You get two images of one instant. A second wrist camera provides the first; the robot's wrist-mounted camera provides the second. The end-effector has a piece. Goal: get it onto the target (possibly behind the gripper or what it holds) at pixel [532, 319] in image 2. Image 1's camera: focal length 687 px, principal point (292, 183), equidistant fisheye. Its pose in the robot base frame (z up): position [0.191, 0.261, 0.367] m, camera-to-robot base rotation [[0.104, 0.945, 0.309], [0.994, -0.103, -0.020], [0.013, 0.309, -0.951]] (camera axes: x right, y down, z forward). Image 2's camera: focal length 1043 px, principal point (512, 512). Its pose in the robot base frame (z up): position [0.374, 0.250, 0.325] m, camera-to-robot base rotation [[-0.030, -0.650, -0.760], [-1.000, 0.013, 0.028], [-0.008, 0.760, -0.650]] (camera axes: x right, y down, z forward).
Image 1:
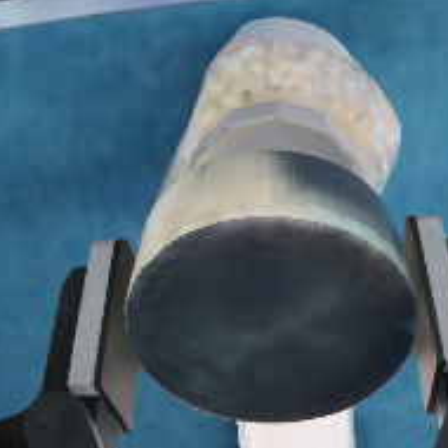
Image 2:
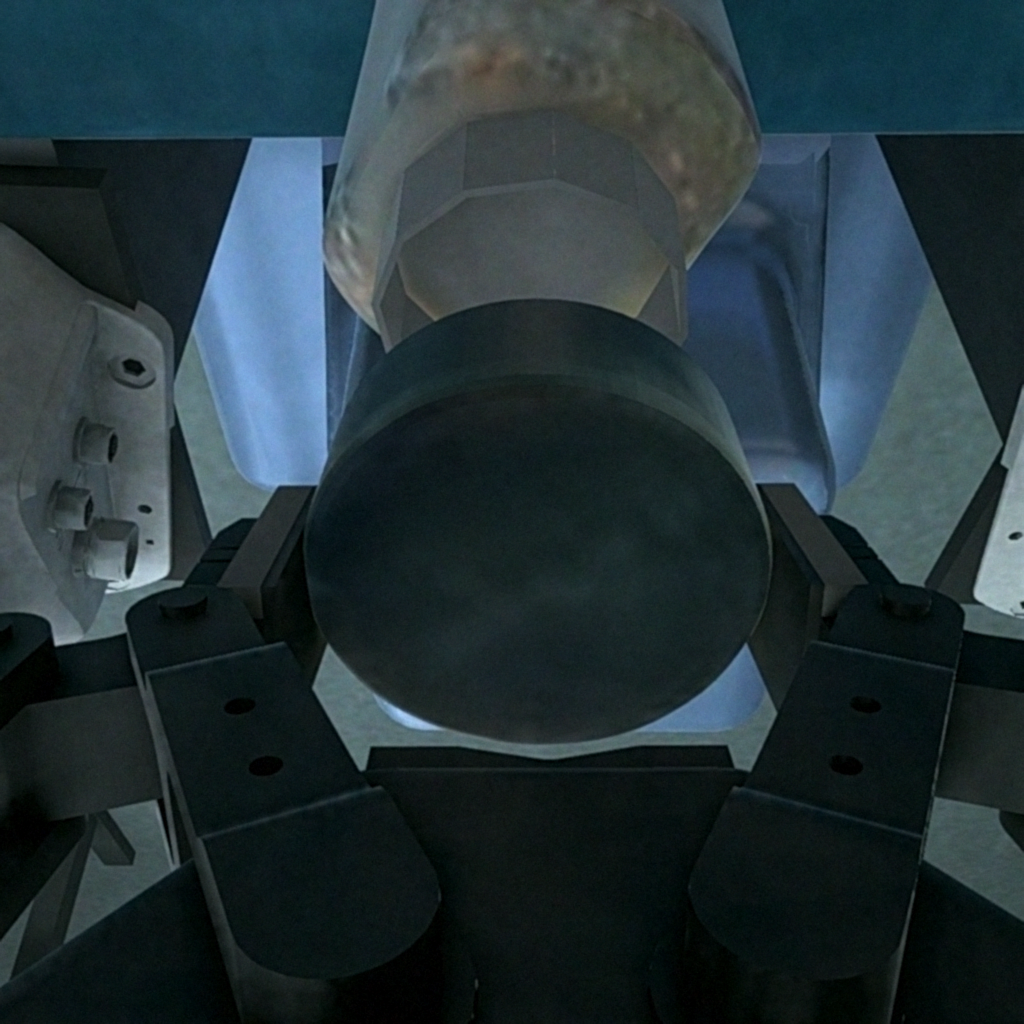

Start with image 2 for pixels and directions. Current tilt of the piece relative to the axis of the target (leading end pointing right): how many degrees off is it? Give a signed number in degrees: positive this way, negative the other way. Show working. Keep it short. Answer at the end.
Leading end at (535, 487)
20 mm back along its center line: (537, 569)
If it were straight, that would be at (536, 595)
The difference has a component of 1.0 px right
At about 7.36 px/mm, that's 1.0 / 7.36 = 0.1 mm
Its tail end leans asin(0.1 / 20) = 0° that way
Answer: 0
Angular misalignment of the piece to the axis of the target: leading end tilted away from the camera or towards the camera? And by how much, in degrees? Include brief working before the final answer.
If it were straight, the piece would be seen about 48° from end-on
It's seen about 34° from end-on
Its tail end leans 48 - 34 = 14° towards the camera, so its leading end points away from the camera
Answer: 14° away
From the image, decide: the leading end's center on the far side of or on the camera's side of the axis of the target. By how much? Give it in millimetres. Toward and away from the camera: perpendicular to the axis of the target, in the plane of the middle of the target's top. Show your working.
Image 2: leading end at (535, 487), target at (532, 319)
Image 1: leading end at (270, 262), target at (274, 208)
Let g be the gap along the axis, d the offset away from image 2's camera, and s the offset to the right in image 2
s ≈ 0.3 mm
In image 2 it looks 24.6 mm out along the axis: 0.63 g + 0.78 d = 24.6
In image 1 it looks 12.7 mm out along the axis: 0.34 g - 0.93 d + 0.13 s = 12.7
Solving: g = 38.5 mm, d = 0.5 mm
Answer: 0.5 mm to the far side
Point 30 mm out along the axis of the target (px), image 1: (272, 250)
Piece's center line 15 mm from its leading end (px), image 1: (271, 306)
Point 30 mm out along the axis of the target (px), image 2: (533, 444)
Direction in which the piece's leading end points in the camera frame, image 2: [0.01, -0.57, 0.82]
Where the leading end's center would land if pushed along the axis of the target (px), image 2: (534, 322)
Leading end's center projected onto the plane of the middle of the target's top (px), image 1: (272, 206)
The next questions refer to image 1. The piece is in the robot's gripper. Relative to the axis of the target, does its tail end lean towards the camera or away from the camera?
Away
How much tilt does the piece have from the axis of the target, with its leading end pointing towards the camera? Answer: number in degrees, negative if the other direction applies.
+14
